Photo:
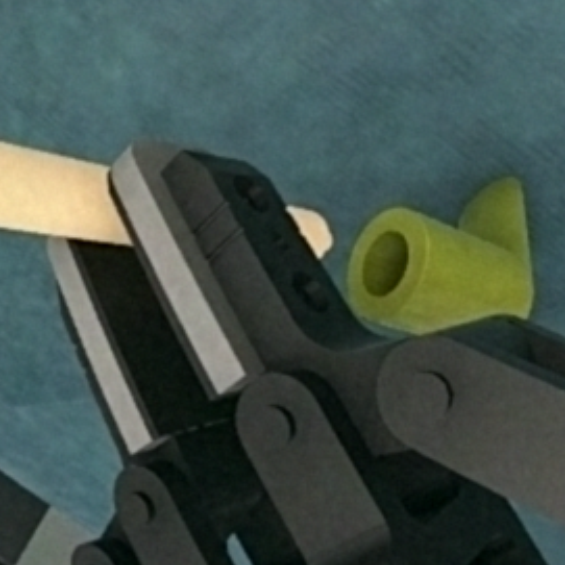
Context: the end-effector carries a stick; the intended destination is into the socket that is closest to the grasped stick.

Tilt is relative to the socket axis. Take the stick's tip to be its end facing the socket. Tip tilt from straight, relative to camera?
23° away from the camera.
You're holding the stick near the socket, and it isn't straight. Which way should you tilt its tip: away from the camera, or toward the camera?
toward
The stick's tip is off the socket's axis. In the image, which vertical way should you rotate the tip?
Down
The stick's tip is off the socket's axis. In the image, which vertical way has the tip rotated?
Up
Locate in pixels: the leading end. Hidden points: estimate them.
(325, 240)
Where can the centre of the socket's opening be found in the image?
(384, 263)
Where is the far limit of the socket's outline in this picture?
(365, 256)
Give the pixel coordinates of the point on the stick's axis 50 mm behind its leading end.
(143, 210)
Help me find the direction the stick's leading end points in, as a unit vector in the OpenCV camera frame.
[0.58, 0.18, 0.79]
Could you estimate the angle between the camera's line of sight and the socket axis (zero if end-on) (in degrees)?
51 degrees
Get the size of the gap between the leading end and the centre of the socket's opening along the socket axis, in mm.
17.0 mm
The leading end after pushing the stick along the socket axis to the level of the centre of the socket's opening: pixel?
(384, 262)
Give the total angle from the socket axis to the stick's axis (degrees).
23 degrees
